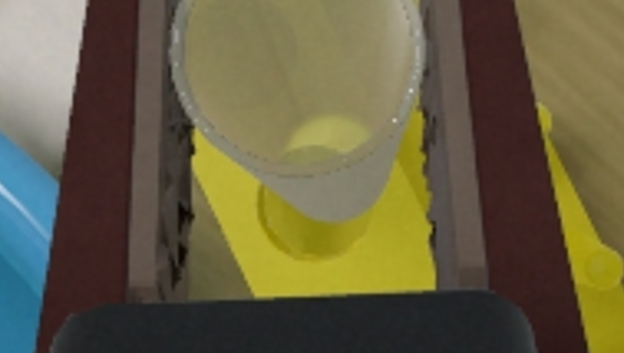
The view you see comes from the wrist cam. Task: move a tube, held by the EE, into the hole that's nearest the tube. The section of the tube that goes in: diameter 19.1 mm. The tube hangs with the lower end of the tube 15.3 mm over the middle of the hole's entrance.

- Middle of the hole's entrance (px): x=314, y=203
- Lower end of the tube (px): x=333, y=168
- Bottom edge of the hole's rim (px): x=314, y=263
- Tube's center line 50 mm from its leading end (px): x=329, y=153
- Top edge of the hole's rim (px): x=314, y=144
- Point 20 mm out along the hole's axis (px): x=310, y=205
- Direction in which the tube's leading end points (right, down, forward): [0.04, 0.12, 0.99]
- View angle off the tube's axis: 2.7°
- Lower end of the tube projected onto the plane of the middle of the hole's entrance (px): x=336, y=168
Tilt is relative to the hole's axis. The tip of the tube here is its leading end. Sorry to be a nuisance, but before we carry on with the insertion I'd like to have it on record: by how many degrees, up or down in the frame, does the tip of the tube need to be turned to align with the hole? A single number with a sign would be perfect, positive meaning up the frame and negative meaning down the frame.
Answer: +2.4°
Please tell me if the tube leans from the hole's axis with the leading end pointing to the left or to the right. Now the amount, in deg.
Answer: Left, 0.7°
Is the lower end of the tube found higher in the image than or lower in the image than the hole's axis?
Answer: Higher
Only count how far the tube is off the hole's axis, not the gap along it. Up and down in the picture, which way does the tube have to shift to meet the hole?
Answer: Down
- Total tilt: 2.5°
